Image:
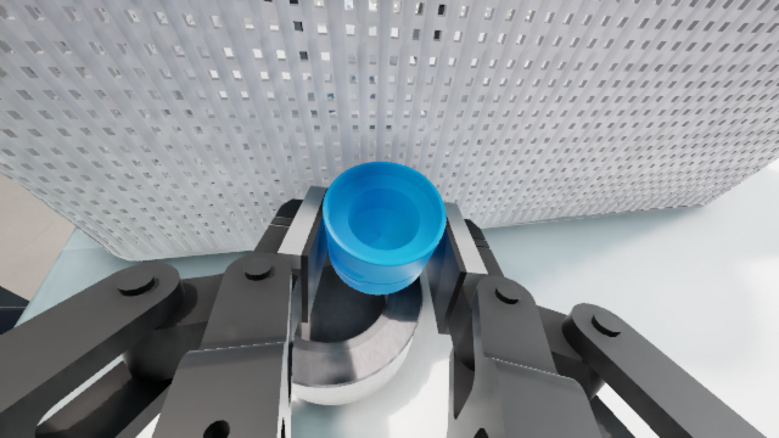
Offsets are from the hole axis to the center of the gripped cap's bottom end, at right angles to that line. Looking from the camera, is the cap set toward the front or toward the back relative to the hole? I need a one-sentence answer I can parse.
It is set toward the back.
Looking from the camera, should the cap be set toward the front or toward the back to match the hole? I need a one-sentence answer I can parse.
It should be set toward the front.
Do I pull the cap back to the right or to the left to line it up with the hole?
left
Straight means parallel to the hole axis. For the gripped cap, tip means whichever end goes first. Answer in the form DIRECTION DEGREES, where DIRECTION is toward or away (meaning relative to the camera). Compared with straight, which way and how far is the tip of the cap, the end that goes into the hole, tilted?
away 7.2
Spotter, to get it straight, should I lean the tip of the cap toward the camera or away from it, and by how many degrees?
Toward the camera, 7.2°
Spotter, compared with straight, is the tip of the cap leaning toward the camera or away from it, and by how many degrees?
Away from the camera, 7.2°
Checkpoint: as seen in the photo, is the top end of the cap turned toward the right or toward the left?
right
